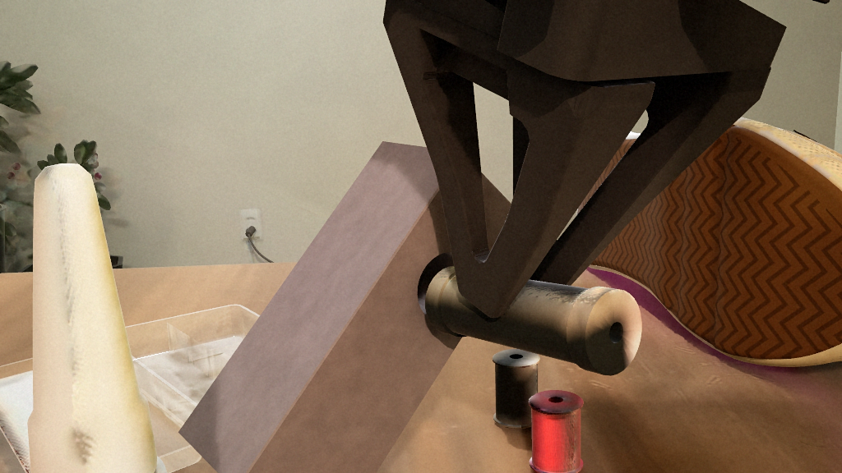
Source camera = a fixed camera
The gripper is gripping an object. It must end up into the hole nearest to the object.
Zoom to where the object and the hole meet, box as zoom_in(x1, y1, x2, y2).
zoom_in(310, 103, 680, 473)
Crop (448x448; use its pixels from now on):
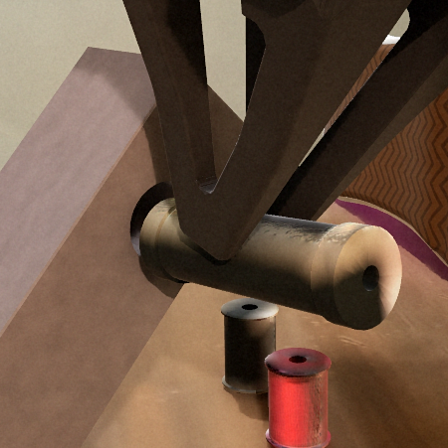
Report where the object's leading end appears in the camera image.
(170, 238)
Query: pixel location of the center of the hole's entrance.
(165, 222)
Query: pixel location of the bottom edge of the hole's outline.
(150, 263)
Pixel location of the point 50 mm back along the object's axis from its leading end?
(324, 269)
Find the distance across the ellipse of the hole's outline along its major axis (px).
86 px
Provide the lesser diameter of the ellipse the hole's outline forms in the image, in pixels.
66 px
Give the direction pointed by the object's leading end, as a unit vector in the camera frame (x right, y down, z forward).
[-0.60, -0.07, 0.80]
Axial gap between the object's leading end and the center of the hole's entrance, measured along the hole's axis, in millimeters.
6 mm
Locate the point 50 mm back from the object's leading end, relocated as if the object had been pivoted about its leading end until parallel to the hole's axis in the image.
(318, 292)
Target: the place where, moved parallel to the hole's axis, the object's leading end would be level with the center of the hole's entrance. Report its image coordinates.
(157, 233)
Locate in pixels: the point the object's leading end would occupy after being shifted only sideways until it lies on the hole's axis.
(178, 227)
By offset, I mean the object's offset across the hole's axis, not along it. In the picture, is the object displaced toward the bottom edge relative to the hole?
Yes
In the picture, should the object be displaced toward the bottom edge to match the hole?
No
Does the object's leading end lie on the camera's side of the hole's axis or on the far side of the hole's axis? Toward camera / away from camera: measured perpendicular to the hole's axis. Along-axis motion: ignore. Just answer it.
camera's side
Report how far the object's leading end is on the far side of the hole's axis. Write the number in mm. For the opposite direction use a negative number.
-1
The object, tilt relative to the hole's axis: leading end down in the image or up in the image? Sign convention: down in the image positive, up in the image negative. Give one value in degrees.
+6
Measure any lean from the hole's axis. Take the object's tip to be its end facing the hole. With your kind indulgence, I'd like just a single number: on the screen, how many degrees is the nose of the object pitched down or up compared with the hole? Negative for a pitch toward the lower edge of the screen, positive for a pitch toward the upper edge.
-6°
